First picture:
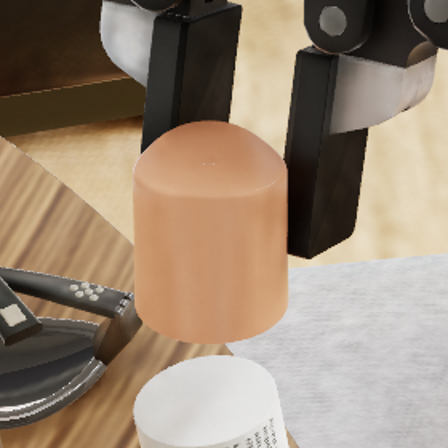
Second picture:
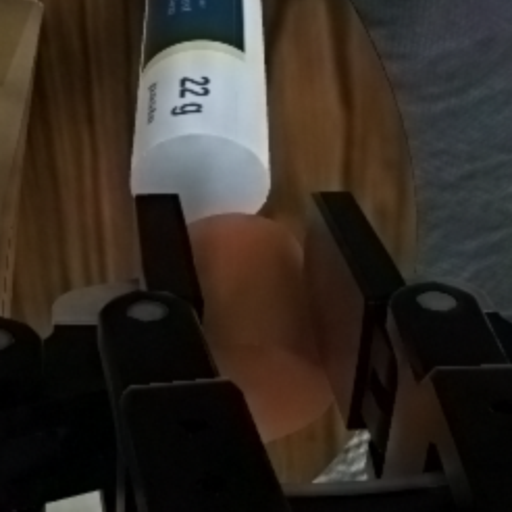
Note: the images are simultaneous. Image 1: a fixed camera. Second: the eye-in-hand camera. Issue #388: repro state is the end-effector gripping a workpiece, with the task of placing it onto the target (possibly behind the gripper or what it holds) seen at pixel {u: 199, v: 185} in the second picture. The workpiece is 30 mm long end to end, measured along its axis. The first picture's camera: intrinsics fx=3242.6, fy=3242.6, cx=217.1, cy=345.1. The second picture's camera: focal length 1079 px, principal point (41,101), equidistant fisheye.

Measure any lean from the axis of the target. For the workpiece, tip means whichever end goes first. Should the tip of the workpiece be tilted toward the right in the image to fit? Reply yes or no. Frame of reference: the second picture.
yes
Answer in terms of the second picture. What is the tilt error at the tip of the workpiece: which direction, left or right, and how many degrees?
Left, 7.0°
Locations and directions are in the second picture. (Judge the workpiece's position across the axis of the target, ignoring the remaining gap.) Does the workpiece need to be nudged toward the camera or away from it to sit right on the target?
Away from it
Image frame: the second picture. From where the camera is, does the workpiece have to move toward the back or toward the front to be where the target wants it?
back
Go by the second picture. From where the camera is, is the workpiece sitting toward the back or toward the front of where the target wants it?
front
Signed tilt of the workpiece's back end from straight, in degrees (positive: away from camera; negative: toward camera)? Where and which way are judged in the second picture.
-6.4°
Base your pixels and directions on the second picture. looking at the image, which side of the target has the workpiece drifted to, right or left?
right
